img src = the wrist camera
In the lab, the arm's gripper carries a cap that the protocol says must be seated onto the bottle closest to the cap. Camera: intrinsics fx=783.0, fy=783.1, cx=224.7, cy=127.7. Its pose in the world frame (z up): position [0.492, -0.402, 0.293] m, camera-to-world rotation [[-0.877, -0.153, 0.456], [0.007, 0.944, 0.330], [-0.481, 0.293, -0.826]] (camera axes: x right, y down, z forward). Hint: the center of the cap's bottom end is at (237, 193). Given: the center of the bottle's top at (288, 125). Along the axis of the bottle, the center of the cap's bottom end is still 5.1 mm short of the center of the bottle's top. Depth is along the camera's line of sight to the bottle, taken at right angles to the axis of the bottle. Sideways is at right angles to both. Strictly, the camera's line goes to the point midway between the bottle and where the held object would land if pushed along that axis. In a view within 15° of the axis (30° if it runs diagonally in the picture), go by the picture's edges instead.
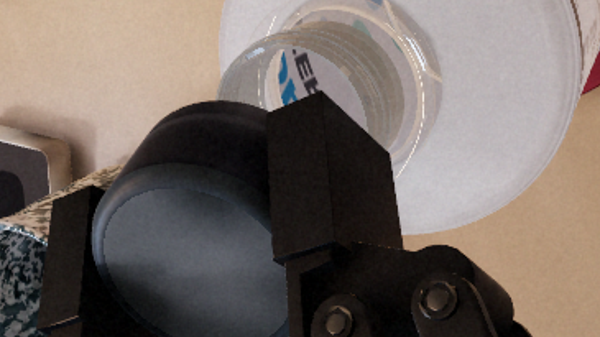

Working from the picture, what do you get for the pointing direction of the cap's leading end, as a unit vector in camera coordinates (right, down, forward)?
[0.30, -0.49, 0.82]
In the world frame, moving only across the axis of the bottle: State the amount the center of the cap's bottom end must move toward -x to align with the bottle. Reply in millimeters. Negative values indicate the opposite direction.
6
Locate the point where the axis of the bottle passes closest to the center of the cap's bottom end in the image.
(273, 136)
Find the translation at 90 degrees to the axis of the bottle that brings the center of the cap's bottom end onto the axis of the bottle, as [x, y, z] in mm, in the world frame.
[-5.6, -9.7, 0.0]
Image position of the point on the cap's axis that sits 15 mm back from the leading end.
(202, 259)
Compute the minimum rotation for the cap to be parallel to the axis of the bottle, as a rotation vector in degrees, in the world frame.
[11, 10, 0]
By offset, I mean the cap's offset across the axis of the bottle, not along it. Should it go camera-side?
Yes.
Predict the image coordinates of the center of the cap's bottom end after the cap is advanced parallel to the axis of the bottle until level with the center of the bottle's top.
(253, 181)
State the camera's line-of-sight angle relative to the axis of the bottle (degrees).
30°
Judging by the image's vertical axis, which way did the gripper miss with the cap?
Down
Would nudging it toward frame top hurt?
No
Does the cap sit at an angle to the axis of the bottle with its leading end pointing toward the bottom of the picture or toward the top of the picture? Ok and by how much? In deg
up, 15°
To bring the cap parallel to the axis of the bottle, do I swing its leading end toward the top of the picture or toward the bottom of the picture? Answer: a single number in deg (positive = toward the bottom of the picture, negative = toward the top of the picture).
15
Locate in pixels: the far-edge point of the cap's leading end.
(171, 241)
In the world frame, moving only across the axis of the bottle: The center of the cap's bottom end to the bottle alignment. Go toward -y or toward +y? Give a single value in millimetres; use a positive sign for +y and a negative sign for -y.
-10
